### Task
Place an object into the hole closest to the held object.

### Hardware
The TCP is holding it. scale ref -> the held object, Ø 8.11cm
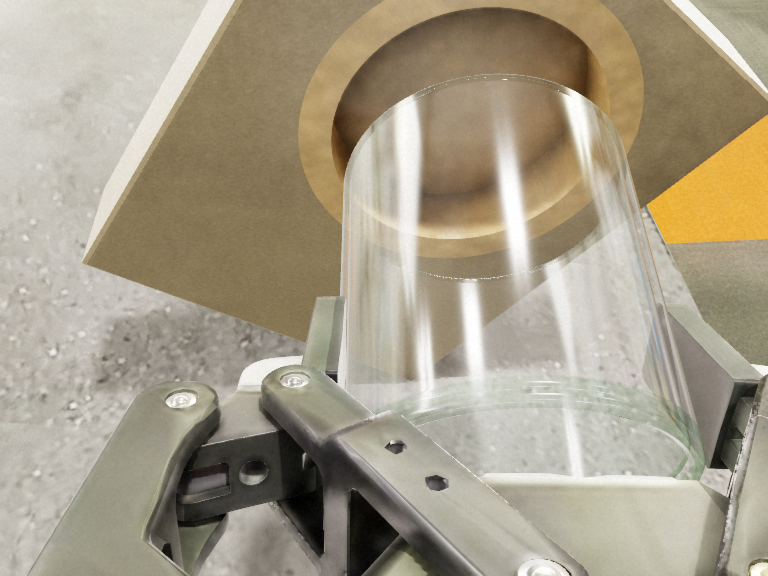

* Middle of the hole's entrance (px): [470, 141]
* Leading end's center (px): [481, 191]
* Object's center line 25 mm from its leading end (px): [488, 255]
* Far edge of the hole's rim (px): [493, 233]
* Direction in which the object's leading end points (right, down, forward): [0.02, -0.78, 0.62]
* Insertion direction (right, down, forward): [-0.07, -0.76, 0.65]
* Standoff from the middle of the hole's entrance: 14.4 mm
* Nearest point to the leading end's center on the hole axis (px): [477, 172]
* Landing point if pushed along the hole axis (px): [473, 160]
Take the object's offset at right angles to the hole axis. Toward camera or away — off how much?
7.6 mm away from the camera.
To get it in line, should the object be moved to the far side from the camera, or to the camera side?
To the camera side, 7.6 mm.
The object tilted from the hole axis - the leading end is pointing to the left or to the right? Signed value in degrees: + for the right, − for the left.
5
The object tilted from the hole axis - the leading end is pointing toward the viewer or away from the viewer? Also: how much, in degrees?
0°
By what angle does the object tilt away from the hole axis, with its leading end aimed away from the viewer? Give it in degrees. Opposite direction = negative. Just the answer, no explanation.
0
